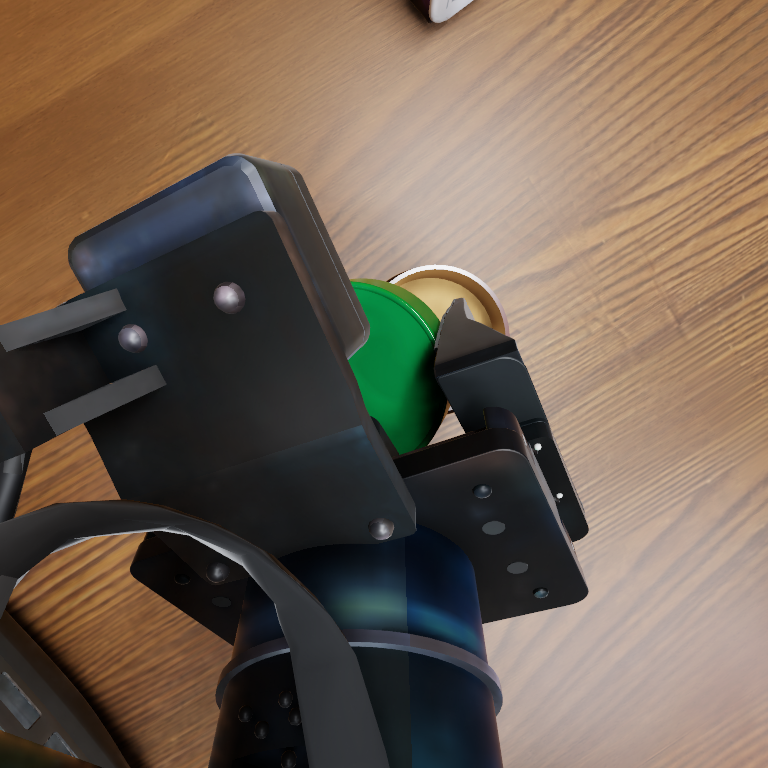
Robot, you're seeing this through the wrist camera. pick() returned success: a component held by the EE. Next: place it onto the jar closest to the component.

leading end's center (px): x=363, y=372
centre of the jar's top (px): x=437, y=338
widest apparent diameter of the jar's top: 148 px
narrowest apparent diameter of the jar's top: 144 px
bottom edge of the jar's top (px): x=437, y=412
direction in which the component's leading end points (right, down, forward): [0.22, -0.20, 0.95]
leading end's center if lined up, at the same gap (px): x=446, y=333
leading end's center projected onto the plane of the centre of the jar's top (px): x=363, y=372
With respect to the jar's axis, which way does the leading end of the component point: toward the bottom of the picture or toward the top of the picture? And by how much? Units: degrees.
up, 10.9°
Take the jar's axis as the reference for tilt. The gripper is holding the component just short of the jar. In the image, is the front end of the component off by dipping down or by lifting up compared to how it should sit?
up
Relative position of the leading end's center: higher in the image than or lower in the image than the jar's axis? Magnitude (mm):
lower, 13.9 mm
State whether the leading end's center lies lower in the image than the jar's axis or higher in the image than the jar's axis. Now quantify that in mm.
lower, 13.9 mm
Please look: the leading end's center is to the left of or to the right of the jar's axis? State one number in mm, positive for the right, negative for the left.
-29.6
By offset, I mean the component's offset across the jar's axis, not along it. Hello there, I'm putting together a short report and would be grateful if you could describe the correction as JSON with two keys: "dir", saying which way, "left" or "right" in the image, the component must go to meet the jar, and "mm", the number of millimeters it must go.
{"dir": "right", "mm": 29.6}
